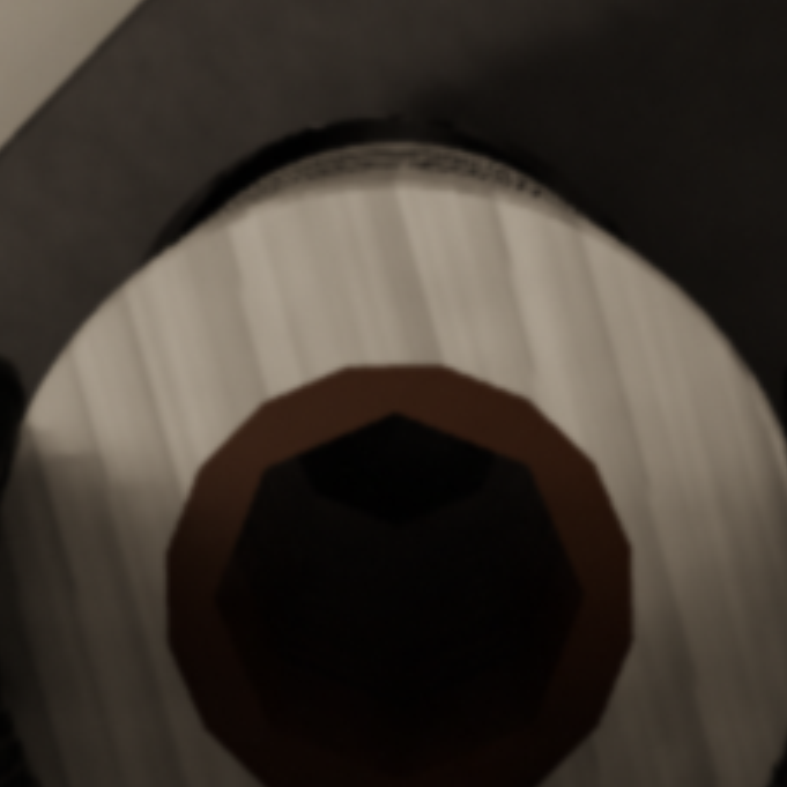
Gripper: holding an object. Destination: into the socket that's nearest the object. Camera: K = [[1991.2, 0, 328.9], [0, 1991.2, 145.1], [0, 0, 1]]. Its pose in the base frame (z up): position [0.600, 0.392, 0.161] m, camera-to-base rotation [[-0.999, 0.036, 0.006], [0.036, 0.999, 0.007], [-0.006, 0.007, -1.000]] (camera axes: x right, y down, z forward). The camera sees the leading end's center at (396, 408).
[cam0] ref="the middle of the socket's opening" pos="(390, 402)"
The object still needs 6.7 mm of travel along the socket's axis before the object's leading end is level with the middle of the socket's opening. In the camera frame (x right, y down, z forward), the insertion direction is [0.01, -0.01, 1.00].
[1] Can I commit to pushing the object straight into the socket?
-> Yes. It's lined up and straight, so slide it straight in.
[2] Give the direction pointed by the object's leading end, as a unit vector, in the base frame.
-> [-0.03, -0.03, -1.00]
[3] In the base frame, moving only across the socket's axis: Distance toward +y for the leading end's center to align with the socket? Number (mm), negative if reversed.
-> 0
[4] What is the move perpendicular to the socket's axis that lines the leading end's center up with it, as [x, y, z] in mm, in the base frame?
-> [0.2, 0.5, 0.0]
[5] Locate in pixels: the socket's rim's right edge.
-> (677, 402)
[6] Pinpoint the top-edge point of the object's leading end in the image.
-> (396, 142)
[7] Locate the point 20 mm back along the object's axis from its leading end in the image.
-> (397, 470)
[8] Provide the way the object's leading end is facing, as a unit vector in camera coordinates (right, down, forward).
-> [0.03, -0.03, 1.00]
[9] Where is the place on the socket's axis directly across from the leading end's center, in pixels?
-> (392, 416)
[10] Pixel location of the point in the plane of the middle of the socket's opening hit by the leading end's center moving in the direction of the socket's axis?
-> (393, 394)
